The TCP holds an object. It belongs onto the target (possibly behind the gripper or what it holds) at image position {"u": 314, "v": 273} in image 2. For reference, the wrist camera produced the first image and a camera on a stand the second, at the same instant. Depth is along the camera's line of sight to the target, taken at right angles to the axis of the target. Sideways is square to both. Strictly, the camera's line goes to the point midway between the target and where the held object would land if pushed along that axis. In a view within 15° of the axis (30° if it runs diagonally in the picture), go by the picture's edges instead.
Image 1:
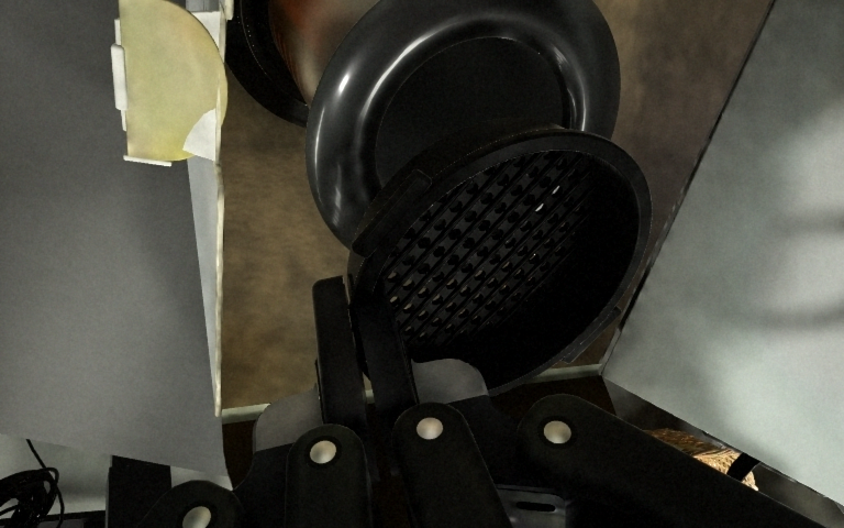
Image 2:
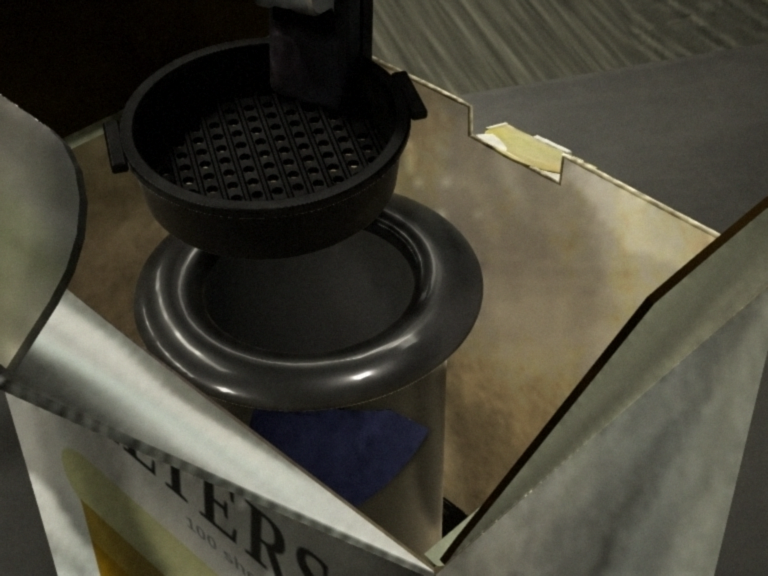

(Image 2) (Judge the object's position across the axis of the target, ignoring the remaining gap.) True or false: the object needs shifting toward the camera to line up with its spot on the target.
True
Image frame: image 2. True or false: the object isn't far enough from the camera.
False
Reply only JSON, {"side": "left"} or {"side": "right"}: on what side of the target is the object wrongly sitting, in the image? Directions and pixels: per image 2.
{"side": "left"}
